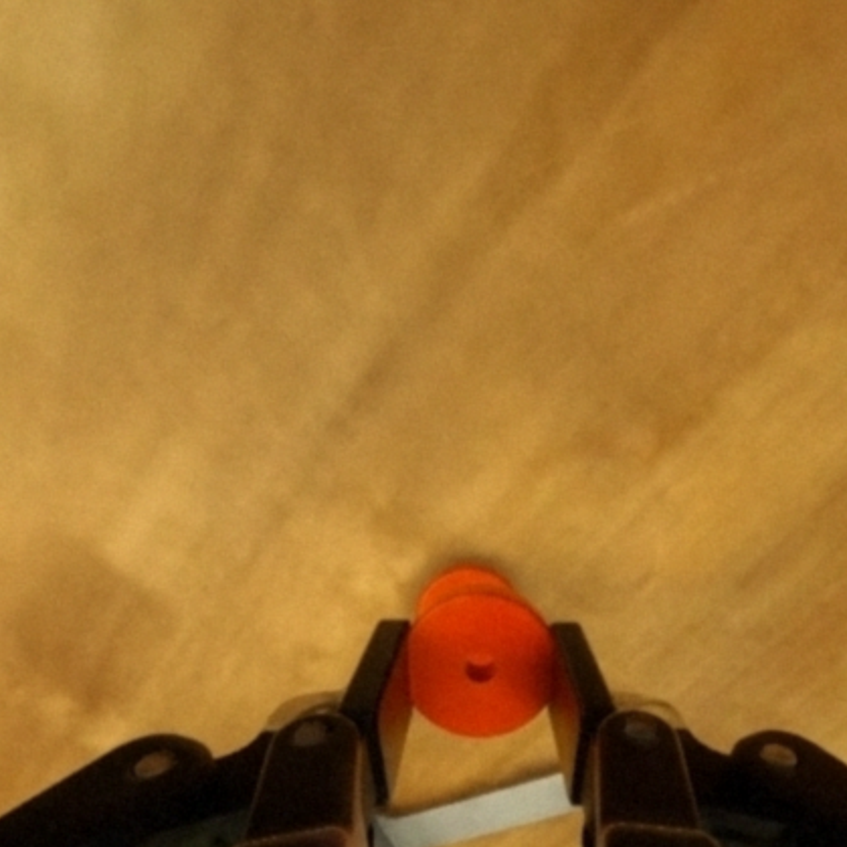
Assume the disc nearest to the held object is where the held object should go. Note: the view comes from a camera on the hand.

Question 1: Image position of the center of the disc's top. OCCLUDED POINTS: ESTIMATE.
(470, 622)
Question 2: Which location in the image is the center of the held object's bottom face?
(481, 654)
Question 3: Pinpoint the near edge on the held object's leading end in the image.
(487, 582)
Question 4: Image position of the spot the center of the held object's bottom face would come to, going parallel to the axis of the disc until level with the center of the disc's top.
(483, 607)
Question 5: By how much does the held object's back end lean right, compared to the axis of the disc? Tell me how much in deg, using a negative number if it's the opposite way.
0
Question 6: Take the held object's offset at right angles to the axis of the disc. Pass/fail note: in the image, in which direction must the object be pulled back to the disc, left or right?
Left
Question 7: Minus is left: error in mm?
3.8 mm
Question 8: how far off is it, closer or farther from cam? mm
closer, 5.7 mm
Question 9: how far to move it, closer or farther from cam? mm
farther, 5.7 mm
